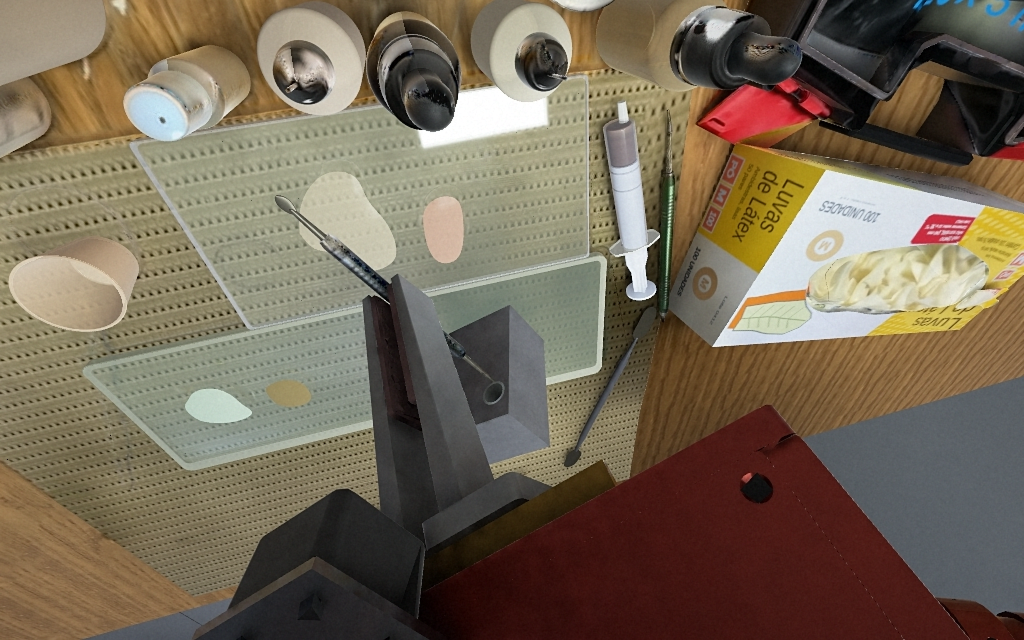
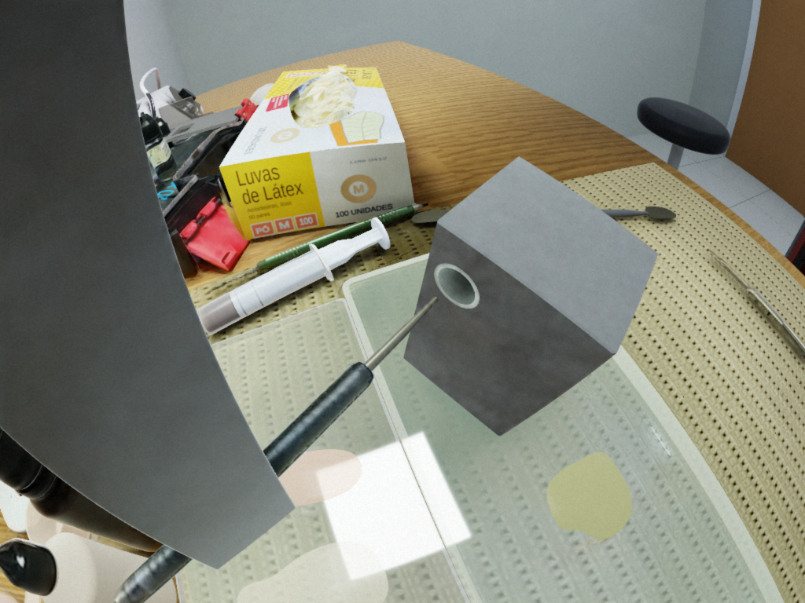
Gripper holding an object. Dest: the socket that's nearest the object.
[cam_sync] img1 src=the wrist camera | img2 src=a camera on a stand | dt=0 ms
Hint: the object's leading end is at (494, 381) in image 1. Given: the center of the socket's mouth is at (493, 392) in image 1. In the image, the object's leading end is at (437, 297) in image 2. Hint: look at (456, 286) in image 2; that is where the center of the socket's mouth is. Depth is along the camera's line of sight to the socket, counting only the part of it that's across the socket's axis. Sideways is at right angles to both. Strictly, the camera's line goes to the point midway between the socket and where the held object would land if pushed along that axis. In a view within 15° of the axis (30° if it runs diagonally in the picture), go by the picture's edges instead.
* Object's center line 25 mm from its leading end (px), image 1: (461, 354)
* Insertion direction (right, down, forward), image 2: [0.65, -0.61, 0.45]

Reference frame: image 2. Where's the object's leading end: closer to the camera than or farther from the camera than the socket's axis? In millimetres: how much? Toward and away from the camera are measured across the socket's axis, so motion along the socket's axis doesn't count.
4.4 mm farther

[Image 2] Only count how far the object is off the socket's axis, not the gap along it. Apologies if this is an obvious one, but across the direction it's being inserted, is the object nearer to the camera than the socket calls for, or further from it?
further
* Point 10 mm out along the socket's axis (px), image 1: (481, 382)
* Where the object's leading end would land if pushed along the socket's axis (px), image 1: (497, 384)
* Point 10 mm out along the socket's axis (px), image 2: (429, 313)
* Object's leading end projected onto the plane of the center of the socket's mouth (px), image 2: (445, 290)
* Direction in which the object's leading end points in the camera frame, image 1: [0.56, 0.58, 0.59]
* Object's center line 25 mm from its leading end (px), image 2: (364, 370)

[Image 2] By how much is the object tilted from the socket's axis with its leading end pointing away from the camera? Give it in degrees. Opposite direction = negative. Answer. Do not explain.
-1
